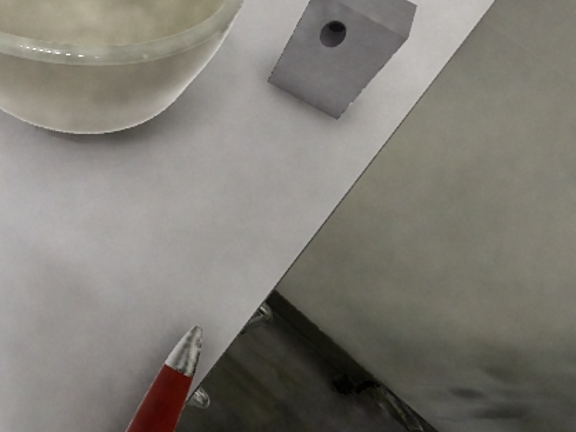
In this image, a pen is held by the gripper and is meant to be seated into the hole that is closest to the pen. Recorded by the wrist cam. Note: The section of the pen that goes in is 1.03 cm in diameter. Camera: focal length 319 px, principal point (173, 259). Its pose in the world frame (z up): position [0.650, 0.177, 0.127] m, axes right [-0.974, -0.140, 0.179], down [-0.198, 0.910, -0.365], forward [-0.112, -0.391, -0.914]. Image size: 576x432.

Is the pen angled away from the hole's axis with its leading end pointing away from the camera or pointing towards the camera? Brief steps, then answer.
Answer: If it were straight, the pen would be seen about 75° from end-on
It's seen about 87° from end-on
Its back end leans 87 - 75 = 12° away from the camera, so its leading end points towards the camera
=> towards

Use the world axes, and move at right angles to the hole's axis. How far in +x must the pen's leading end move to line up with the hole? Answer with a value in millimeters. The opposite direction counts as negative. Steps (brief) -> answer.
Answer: Move right ≈ -0.2 mm, along [-0.94, 0.31, 0.15]
Move away from the camera ≈ -12.2 mm, along [-0.15, 0.05, -0.99]
x: -0.2 × -0.94 + -12.2 × -0.15 = 2.0 mm
=> +2.0

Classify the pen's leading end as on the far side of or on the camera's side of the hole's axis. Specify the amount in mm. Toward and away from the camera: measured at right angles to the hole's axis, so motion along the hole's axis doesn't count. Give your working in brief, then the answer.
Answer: Leading end at (198, 327), hole at (332, 34)
Gap along the axis ≈ 158.9 mm
Pushed straight in, it lands at (321, 59)
Its miss has a component of 27.2 px away from the camera
Scale that way ≈ 2.23 px/mm
Offset = 27.2 / 2.23 = 12.2 mm
=> 12.2 mm to the far side

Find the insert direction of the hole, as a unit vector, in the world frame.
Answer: [-0.32, -0.95, 0.00]

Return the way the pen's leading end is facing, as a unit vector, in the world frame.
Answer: [-0.28, -0.94, 0.21]

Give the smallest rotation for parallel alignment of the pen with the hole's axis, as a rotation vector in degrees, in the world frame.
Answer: [12, -4, -2]

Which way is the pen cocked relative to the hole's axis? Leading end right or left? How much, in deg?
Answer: 0°
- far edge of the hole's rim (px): (326, 47)
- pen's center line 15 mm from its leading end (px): (178, 371)
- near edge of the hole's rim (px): (338, 21)
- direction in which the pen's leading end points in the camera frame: [0.44, -0.87, 0.20]
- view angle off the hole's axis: 26°
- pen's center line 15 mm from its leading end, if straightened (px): (178, 371)
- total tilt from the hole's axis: 12°
